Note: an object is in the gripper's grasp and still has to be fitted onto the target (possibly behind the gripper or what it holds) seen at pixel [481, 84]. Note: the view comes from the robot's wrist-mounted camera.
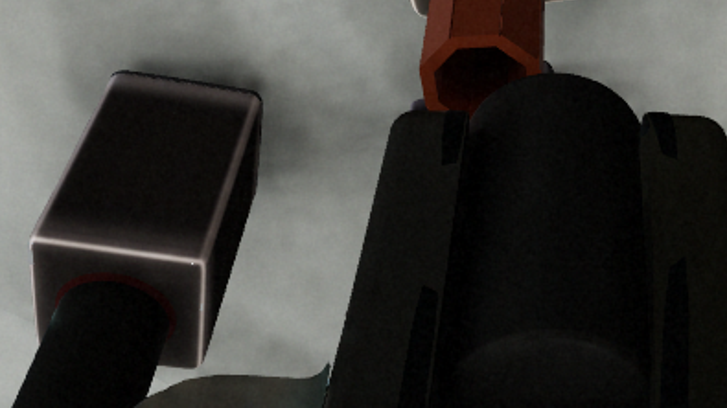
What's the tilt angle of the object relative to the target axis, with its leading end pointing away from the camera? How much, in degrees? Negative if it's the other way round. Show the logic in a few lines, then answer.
If it were straight, the object would be seen about 40° from end-on
It's seen about 33° from end-on
Its rear end leans 40 - 33 = 7° toward the camera, so its leading end points away from the camera
Answer: +7
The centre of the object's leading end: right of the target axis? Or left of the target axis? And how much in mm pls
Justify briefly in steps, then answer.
Leading end at [554, 150], target at [481, 84]
Gap along the axis ≈ 10.1 mm
Pushed straight on, it lands at [554, 85]
Its miss has a component of 73.0 px right
Scale that way ≈ 10.03 px/mm
Offset = 73.0 / 10.03 = 7.3 mm
Answer: Right, 7.3 mm
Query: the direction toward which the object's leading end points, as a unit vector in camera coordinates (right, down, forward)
[-0.01, -0.49, 0.87]
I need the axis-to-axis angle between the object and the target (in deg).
7 degrees
